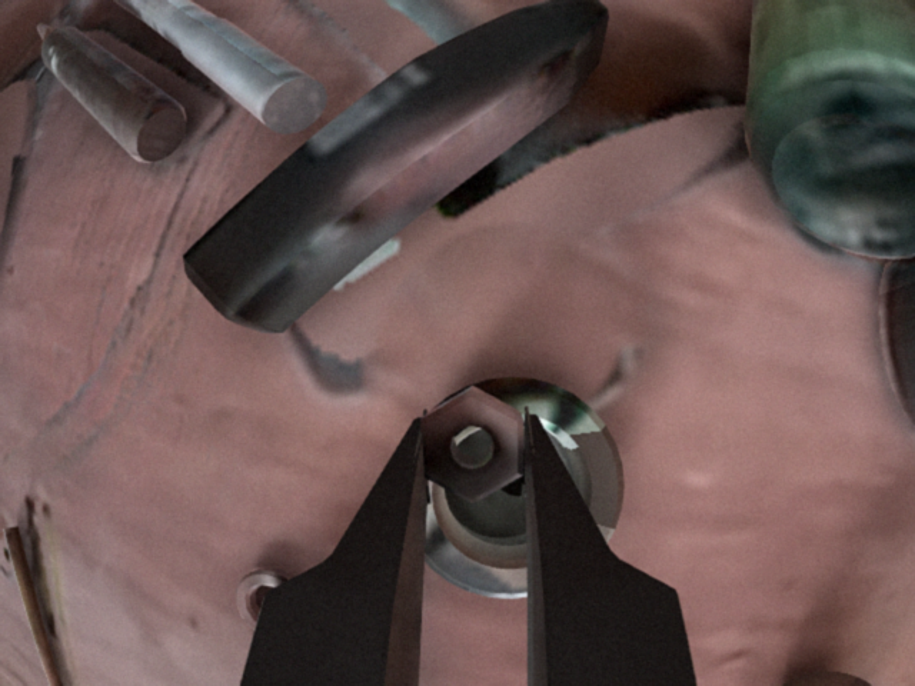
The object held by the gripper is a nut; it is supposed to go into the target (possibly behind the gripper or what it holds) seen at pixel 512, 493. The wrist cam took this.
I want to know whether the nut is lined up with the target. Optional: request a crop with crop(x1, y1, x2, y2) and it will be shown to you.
crop(240, 220, 680, 660)
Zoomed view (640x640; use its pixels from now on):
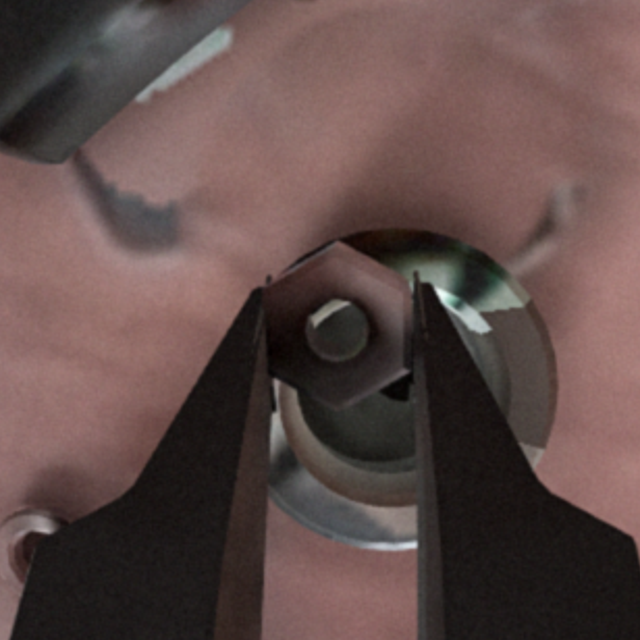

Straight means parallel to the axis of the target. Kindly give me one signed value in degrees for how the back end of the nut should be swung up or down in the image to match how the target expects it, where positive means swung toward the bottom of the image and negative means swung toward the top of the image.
-7°

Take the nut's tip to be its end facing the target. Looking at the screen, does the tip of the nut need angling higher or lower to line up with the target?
Lower

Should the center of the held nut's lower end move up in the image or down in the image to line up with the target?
down

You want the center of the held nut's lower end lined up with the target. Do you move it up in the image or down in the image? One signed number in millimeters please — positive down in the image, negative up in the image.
9.4
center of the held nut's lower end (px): x=339, y=314
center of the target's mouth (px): x=396, y=397
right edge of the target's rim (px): x=509, y=393
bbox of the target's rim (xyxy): [282, 283, 508, 504]
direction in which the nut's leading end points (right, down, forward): [0.06, 0.03, 1.00]
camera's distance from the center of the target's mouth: 7.7 cm

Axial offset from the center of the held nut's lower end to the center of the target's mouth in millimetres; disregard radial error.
Hard to tell from nearly end-on: probably 0 to 10 mm. A look from the side would help.
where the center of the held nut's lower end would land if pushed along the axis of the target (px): x=340, y=313
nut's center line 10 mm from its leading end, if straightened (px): x=336, y=320
